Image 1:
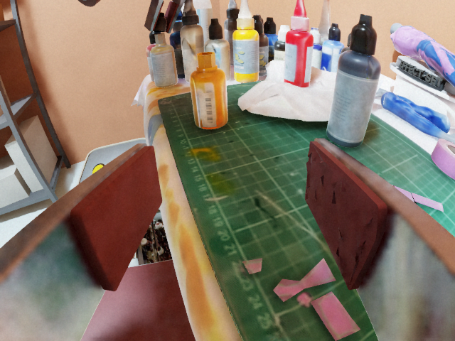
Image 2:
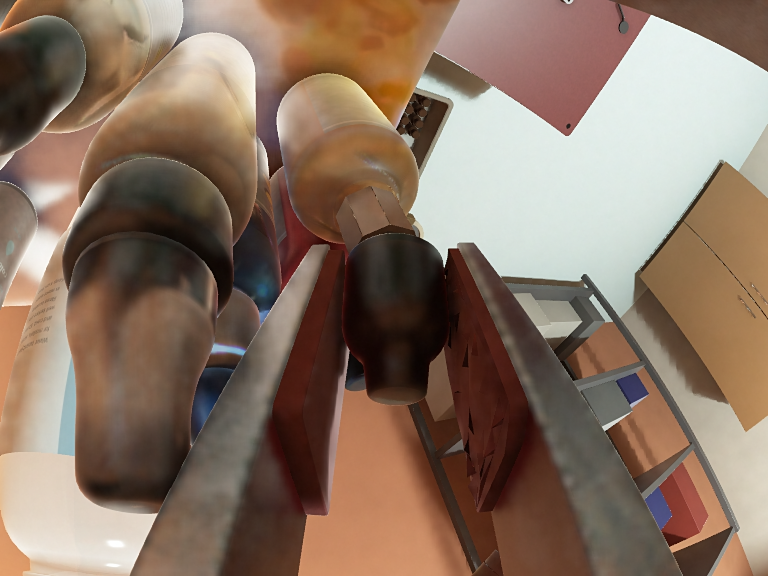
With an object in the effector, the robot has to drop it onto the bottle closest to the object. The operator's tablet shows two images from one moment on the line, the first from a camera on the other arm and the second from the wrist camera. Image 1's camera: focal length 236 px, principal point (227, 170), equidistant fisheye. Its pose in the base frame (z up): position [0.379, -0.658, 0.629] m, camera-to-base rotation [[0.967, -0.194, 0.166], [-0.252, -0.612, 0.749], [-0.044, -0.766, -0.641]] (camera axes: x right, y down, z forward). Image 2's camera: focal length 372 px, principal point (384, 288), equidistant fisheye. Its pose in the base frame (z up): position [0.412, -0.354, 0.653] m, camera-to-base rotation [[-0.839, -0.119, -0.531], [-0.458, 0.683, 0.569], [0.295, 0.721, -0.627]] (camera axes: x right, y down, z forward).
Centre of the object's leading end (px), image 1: (158, 31)
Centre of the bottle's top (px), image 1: (159, 33)
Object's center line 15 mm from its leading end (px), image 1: (159, 21)
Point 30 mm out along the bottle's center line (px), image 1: (156, 13)
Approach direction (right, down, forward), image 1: [0.04, 0.77, 0.64]
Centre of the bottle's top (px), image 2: (385, 253)
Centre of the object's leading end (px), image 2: (394, 266)
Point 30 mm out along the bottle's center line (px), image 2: (442, 380)
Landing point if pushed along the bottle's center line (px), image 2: (389, 254)
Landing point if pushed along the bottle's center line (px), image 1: (158, 33)

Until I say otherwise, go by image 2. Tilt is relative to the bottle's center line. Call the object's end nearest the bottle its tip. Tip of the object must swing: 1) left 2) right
1

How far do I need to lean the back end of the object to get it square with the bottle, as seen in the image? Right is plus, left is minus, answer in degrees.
18°
